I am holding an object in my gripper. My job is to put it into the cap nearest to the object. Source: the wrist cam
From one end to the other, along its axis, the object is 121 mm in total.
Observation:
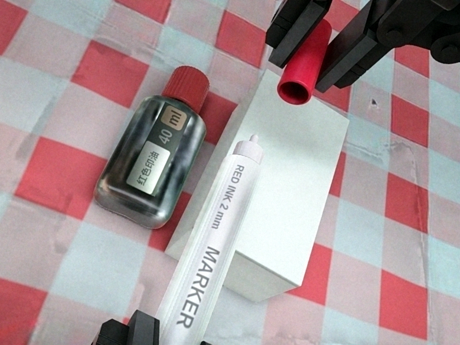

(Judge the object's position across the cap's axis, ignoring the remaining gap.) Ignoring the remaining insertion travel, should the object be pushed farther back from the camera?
Yes.
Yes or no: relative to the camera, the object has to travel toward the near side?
No
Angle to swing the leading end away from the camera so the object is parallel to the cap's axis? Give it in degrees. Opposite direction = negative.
1
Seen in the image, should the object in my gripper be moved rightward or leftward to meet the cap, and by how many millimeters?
Rightward, 7.3 mm
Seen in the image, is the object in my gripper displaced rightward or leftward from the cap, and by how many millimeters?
Leftward, 7.3 mm
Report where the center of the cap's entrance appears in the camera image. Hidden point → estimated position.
(293, 93)
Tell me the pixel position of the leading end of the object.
(256, 135)
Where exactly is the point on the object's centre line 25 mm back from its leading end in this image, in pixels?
(233, 192)
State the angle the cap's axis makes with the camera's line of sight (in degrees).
47
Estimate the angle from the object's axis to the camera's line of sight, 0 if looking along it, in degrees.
54
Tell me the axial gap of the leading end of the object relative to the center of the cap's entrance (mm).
27.1
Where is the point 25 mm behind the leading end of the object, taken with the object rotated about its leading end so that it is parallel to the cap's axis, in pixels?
(232, 191)
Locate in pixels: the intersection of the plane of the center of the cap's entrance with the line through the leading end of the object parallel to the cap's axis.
(277, 83)
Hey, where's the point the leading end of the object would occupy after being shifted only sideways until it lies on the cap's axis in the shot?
(273, 145)
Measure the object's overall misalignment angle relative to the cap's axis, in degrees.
1
